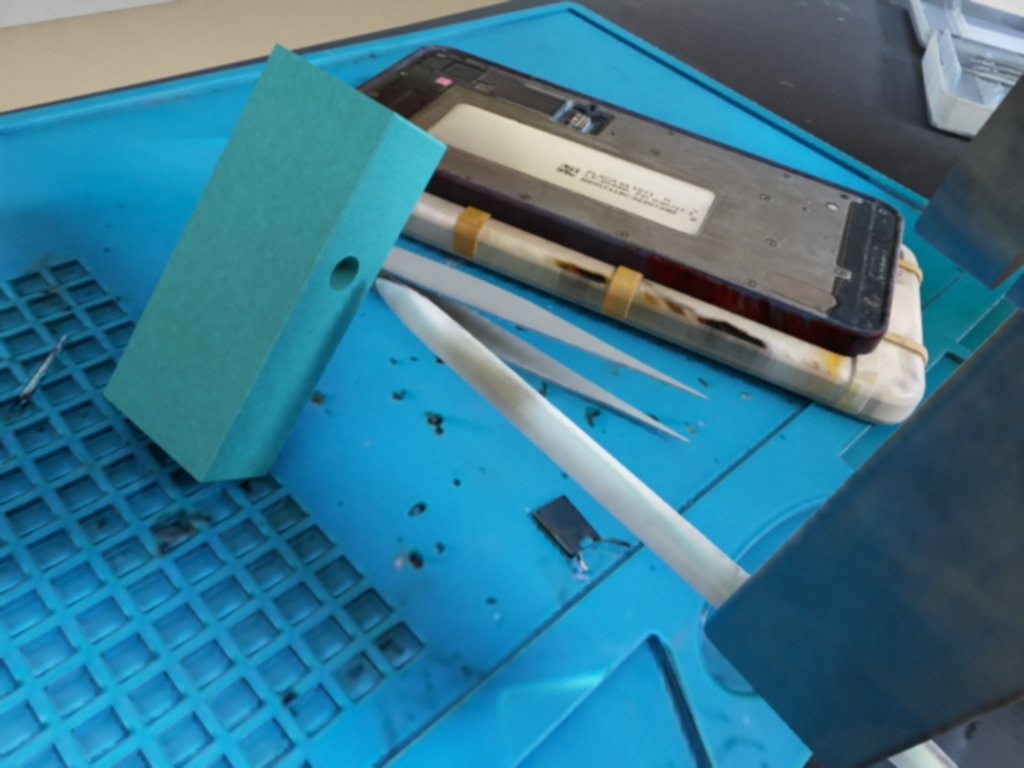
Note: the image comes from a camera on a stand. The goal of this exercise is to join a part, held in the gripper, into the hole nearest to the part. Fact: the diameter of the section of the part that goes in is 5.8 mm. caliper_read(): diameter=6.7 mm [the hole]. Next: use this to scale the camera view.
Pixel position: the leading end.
(380, 279)

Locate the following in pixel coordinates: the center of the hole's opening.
(344, 273)

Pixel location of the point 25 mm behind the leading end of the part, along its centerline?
(472, 362)

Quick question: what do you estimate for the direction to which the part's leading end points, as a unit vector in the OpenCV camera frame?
[-0.66, -0.58, 0.47]

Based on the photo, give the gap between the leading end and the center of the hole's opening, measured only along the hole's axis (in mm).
3.2

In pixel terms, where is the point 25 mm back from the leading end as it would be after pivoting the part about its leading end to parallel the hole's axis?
(490, 356)

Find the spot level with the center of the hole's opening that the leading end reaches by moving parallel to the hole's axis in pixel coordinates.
(366, 270)

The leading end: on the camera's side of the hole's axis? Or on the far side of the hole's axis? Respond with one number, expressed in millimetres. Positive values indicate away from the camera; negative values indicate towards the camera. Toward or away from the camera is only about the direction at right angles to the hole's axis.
+5.0

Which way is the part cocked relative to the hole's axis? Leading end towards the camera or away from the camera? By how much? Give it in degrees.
8.3° away

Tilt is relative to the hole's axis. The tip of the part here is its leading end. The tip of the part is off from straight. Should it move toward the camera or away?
toward
